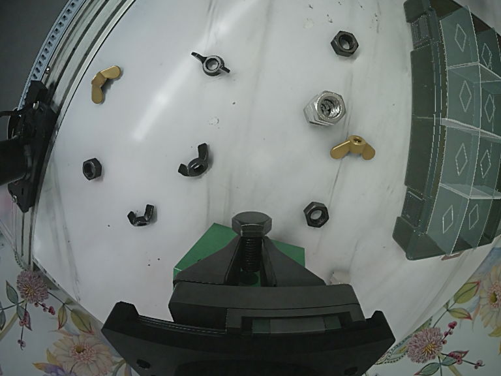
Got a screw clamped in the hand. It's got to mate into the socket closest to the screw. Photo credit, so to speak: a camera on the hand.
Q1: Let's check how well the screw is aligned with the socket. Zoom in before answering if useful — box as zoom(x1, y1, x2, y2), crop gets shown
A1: zoom(190, 170, 320, 300)
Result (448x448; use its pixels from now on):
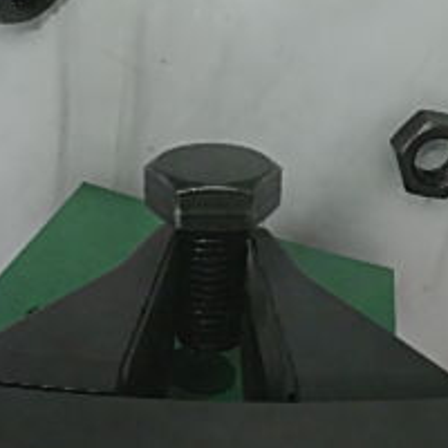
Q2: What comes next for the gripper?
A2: Swing the screw's rear end 12° to the right, pivoting on its leading end. Shift the screw 2.3 mm further from the camera. Then guide it straight in.
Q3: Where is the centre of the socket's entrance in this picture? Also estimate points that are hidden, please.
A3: x=199, y=370
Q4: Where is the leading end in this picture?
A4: x=211, y=336
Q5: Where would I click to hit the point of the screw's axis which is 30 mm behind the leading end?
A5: x=214, y=208
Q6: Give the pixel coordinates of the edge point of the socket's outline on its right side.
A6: x=236, y=379
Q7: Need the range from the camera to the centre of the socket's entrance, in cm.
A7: 17.0 cm
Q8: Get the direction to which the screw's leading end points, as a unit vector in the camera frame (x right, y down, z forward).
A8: [-0.01, 0.97, 0.23]
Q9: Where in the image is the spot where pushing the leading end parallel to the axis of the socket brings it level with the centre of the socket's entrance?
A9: x=200, y=377
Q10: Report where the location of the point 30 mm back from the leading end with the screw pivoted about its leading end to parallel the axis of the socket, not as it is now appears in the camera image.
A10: x=244, y=216
